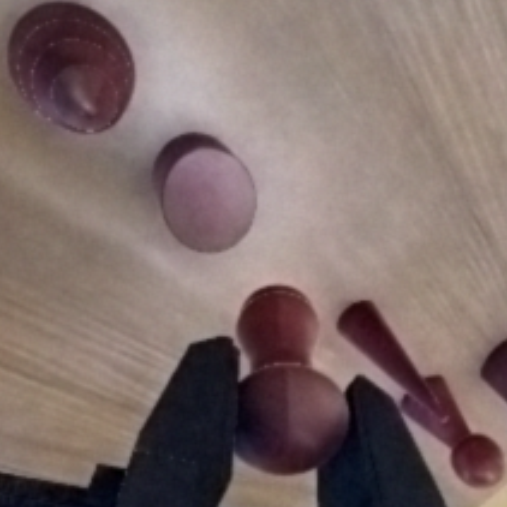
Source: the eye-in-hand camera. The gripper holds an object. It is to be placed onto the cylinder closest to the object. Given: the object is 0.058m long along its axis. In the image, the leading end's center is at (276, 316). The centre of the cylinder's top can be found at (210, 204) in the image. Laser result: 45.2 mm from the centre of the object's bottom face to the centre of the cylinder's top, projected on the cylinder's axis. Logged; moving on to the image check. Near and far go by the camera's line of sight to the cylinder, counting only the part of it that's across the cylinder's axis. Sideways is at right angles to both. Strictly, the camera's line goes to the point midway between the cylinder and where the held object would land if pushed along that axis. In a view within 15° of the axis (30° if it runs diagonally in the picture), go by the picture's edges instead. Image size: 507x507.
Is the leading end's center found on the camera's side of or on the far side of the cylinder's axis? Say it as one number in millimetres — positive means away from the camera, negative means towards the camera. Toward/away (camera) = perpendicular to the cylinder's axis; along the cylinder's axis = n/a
+20.1

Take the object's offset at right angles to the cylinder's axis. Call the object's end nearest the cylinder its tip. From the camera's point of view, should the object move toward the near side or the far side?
Toward the near side.

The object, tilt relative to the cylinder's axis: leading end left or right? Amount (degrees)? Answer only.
13.9° right

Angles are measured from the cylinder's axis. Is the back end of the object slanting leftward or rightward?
It slants leftward.

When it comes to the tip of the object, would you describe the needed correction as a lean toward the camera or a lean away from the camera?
Toward

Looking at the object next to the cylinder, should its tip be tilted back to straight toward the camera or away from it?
Its tip should be tilted back toward the camera.

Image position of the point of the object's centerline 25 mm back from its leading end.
(281, 364)

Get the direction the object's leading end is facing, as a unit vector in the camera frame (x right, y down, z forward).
[-0.07, -0.48, 0.88]

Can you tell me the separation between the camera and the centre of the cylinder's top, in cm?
17.4 cm

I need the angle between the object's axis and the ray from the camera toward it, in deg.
31.0

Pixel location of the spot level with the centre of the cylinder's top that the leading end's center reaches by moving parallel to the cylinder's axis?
(231, 248)

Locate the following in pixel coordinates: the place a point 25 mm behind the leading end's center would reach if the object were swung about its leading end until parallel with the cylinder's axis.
(311, 368)

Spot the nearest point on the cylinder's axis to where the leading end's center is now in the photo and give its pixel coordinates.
(255, 268)
